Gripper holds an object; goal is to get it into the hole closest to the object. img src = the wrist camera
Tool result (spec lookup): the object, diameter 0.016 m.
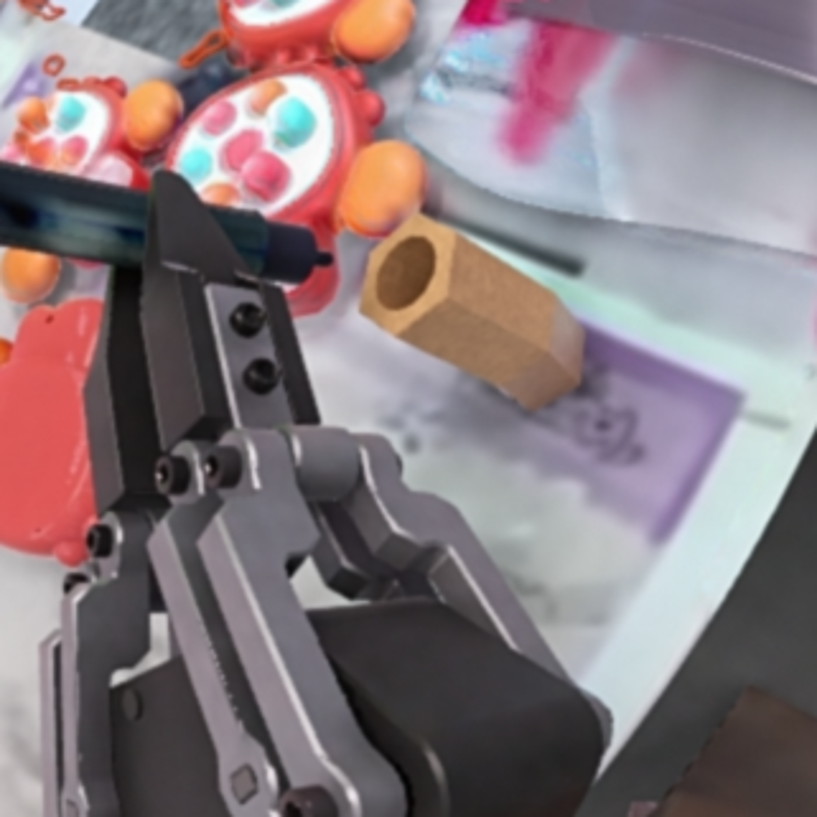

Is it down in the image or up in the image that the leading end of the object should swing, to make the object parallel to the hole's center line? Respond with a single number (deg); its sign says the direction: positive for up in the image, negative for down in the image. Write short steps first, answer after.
Leading end at (332, 260)
50 mm back along its center line: (116, 225)
If it were straight, that would be at (140, 154)
The difference has a component of 72.9 px down in the image
At about 5.31 px/mm, that's 72.9 / 5.31 = 13.7 mm
Its rear end leans asin(13.7 / 50) = 16° that way, so its leading end points up in the image
So: -16

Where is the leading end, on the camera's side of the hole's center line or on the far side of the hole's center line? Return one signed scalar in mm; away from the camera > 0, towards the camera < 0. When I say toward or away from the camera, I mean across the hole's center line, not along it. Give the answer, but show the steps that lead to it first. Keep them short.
Leading end at (332, 260), hole at (405, 272)
Gap along the axis ≈ 19.2 mm
Pushed straight in, it lands at (392, 292)
Its miss has a component of 1.4 px away from the camera
Scale that way ≈ 2.81 px/mm
Offset = 1.4 / 2.81 = 0.5 mm
So: +0.5

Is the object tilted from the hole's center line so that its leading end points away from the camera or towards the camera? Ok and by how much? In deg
2° away
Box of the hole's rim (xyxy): [375, 235, 435, 310]
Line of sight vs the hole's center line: 50°
